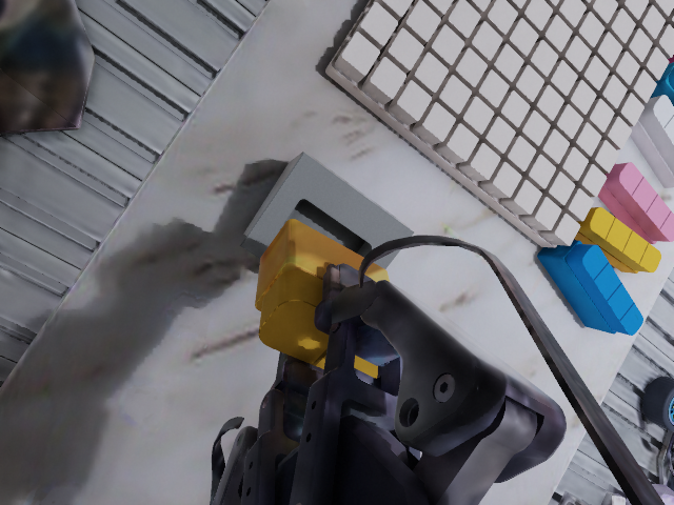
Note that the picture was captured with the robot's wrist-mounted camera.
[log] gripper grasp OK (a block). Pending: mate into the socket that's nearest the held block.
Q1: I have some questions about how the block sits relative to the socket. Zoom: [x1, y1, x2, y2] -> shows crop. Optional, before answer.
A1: [220, 110, 430, 320]
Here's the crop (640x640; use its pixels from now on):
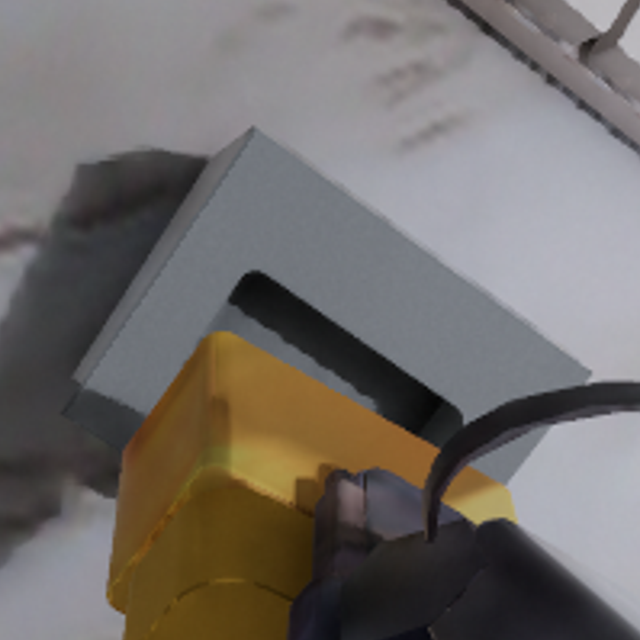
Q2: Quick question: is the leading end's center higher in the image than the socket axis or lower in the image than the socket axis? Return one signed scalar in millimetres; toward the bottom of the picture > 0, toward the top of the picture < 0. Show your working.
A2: Leading end at [322, 477], socket at [322, 397]
Gap along the axis ≈ 87.4 mm
Pushed straight in, it lands at [311, 366]
Its miss has a component of 31.2 px toward the top of the picture
Scale that way ≈ 3.93 px/mm
Offset = 31.2 / 3.93 = 7.9 mm
So: -7.9
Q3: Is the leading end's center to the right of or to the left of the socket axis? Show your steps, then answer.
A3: Leading end at [322, 477], socket at [322, 397]
Gap along the axis ≈ 87.4 mm
Pushed straight in, it lands at [311, 366]
Its miss has a component of 10.3 px to the left
Scale that way ≈ 4.04 px/mm
Offset = 10.3 / 4.04 = 2.5 mm
So: left
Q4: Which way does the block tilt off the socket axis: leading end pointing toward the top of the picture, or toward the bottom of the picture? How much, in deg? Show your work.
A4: Leading end at [322, 477]
10 mm back along its center line: [325, 512]
If it were straight, that would be at [323, 496]
The difference has a component of 16.9 px toward the bottom of the picture
At about 5.59 px/mm, that's 16.9 / 5.59 = 3.0 mm
Its back end leans asin(3.0 / 10) = 17° that way, so its leading end points toward the top of the picture
So: 17 degrees up
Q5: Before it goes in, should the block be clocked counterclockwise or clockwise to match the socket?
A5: clockwise
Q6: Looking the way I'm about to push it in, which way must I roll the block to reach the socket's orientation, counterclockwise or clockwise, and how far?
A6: Clockwise, 2°.
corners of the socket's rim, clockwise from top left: [251, 263], [469, 416], [389, 522], [171, 378]
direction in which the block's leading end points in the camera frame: [-0.07, -0.56, 0.83]
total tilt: 18 degrees
